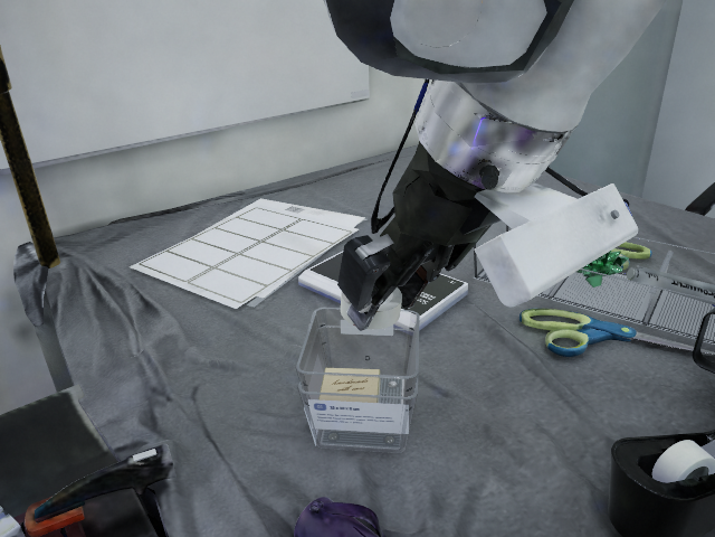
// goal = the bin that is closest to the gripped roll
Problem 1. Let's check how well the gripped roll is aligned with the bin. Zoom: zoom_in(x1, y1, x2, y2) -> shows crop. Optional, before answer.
zoom_in(260, 200, 470, 410)
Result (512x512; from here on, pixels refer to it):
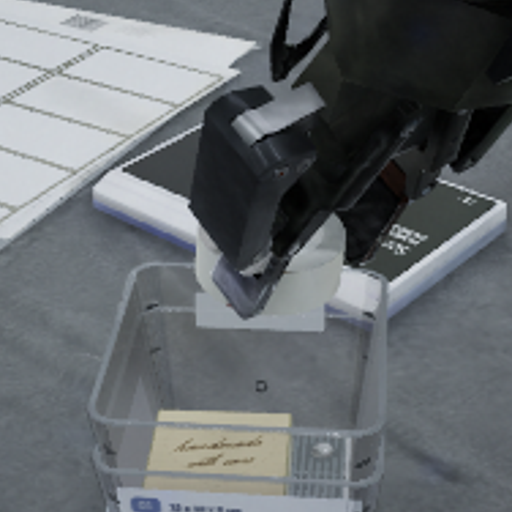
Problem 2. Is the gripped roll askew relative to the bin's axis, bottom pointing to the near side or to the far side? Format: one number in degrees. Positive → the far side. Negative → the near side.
+3
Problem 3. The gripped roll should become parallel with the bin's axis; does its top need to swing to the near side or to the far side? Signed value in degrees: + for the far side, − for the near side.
+3
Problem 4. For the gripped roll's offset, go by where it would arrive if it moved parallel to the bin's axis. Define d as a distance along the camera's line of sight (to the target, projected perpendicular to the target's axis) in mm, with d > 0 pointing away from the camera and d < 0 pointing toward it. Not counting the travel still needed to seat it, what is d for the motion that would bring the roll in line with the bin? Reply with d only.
-19.2
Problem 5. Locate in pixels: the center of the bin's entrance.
(247, 340)
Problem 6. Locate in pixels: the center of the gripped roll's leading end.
(267, 272)
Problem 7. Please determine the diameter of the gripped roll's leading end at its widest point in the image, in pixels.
146
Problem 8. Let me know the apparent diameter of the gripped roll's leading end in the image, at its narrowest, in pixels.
84
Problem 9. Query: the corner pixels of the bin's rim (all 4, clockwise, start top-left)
(138, 264), (382, 273), (377, 431), (90, 418)
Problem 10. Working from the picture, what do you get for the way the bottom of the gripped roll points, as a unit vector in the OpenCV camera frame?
[-0.06, 0.85, 0.52]
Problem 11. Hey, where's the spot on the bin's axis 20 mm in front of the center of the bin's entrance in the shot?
(245, 293)
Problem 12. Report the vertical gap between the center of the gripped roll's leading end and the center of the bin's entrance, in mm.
16.1
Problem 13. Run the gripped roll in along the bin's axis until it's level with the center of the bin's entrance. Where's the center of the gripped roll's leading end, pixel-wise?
(268, 309)
